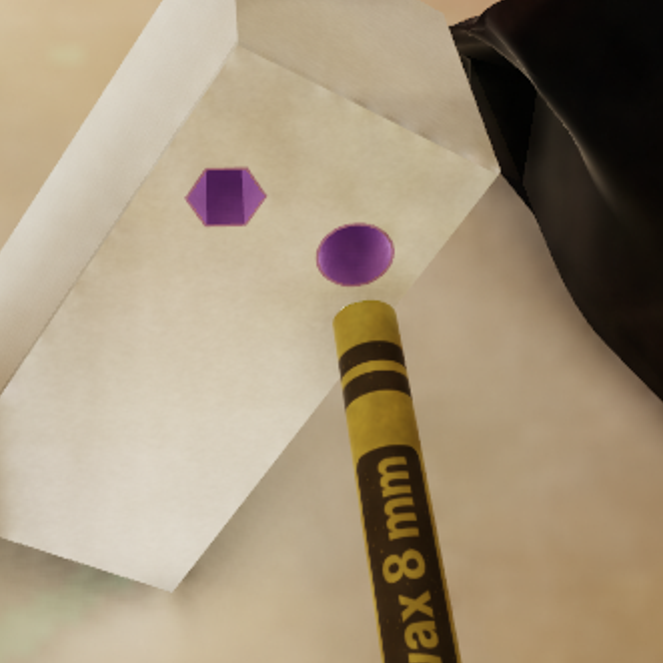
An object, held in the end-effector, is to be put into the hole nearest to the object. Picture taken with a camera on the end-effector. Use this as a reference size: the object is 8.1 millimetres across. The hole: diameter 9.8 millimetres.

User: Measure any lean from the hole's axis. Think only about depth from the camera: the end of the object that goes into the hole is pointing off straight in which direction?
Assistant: Toward the camera

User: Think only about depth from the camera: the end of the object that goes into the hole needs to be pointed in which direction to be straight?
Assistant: Away from the camera

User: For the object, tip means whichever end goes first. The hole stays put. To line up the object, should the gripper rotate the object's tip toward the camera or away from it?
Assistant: Rotate the tip 15° away from the camera.
